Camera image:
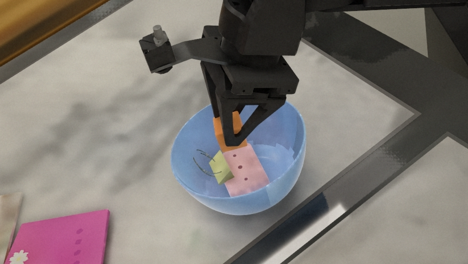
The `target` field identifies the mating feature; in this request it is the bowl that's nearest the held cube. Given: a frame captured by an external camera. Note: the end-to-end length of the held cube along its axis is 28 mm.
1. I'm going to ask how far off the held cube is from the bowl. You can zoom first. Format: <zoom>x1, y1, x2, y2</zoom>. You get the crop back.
<zoom>150, 24, 390, 264</zoom>
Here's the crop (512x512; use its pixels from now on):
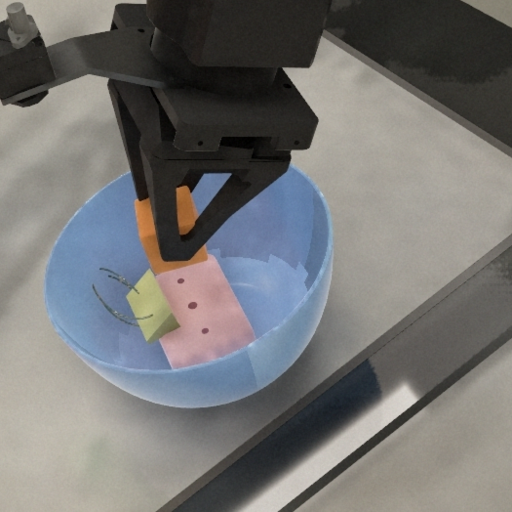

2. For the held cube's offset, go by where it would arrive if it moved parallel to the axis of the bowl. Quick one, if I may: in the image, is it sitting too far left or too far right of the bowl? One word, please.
left

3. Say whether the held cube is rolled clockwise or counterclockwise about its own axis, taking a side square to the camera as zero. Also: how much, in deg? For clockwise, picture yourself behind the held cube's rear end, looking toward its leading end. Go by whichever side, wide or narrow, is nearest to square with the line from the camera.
clockwise, 7.7 deg

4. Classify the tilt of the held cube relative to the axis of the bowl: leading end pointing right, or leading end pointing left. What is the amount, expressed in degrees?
left, 1.1 deg

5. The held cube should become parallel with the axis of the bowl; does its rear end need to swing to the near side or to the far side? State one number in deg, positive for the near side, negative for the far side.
-0.4

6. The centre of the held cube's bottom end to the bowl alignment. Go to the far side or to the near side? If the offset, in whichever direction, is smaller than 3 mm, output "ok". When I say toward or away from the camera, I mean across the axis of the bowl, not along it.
ok

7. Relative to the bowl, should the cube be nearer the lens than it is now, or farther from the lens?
Nearer
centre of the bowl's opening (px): (184, 251)
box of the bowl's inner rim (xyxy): [46, 149, 327, 369]
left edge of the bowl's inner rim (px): (49, 307)
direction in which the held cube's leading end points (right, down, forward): [0.25, 0.67, 0.69]
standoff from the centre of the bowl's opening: 2.1 mm
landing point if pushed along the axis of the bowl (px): (179, 252)
